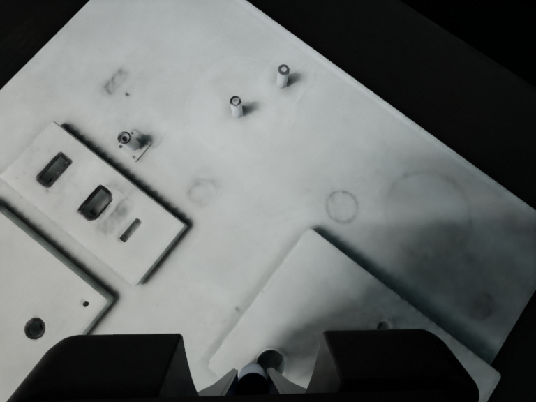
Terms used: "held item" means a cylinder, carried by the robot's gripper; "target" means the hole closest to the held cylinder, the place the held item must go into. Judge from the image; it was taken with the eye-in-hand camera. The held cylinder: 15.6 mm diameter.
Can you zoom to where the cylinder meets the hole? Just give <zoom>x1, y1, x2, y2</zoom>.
<zoom>220, 292, 330, 402</zoom>
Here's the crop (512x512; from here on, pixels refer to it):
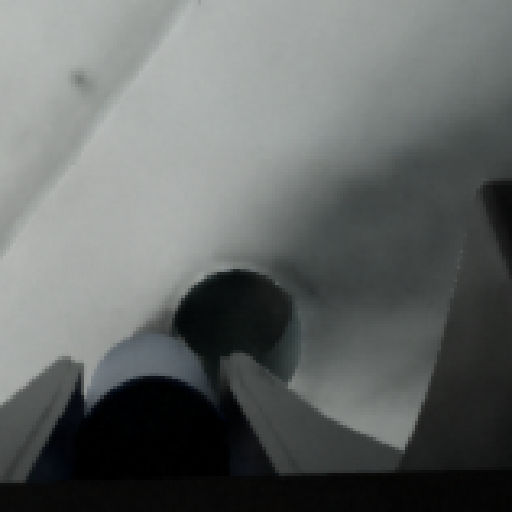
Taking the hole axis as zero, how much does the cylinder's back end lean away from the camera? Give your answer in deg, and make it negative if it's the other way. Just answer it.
-17
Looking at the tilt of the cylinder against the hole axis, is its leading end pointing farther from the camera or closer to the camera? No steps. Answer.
farther
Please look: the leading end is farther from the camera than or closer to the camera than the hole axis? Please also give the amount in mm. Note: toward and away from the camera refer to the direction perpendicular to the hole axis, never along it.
farther, 4.3 mm
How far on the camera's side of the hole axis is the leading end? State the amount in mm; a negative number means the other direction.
-4.3
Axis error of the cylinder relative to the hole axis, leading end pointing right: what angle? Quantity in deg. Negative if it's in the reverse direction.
-2
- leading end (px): [148, 403]
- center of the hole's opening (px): [236, 340]
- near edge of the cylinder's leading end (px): [146, 332]
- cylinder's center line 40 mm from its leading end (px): [151, 456]
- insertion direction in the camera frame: [-0.04, 0.14, 0.99]
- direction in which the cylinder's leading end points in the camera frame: [-0.06, 0.42, 0.91]
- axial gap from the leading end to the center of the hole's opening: 6.3 mm
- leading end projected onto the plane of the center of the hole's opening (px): [149, 381]
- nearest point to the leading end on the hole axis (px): [238, 361]
